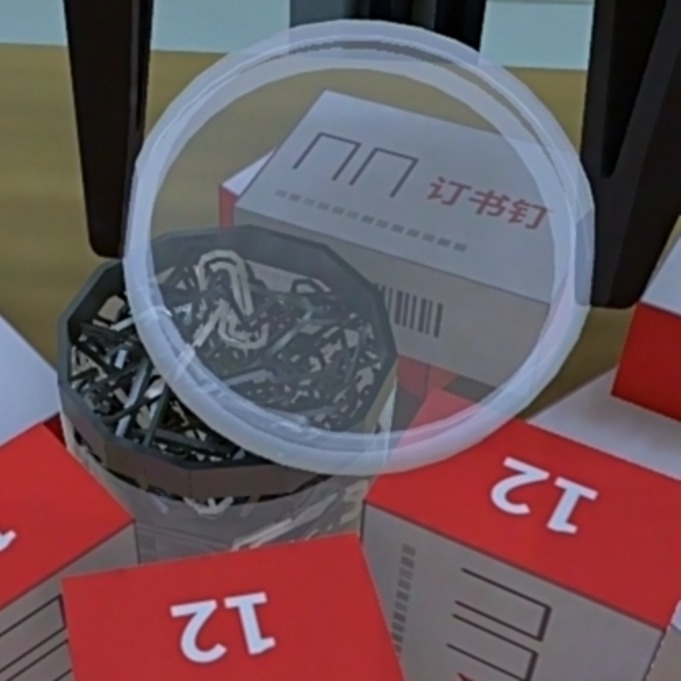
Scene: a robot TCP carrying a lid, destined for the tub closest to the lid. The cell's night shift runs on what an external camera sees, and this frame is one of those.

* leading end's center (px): (347, 253)
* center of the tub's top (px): (221, 336)
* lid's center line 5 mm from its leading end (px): (352, 240)
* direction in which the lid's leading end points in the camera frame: [0.09, 0.22, 0.97]
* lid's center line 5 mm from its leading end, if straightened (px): (349, 223)
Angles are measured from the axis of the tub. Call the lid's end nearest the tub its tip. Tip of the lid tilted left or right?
Left
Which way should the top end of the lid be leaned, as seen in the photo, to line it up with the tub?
Left
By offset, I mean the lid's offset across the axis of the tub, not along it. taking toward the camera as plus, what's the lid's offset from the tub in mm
+9 mm
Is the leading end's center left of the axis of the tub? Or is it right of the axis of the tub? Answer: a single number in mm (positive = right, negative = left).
+16
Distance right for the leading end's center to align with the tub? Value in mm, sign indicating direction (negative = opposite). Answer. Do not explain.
-16
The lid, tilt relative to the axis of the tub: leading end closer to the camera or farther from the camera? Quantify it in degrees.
farther, 30 degrees
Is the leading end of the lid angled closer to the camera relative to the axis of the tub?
no
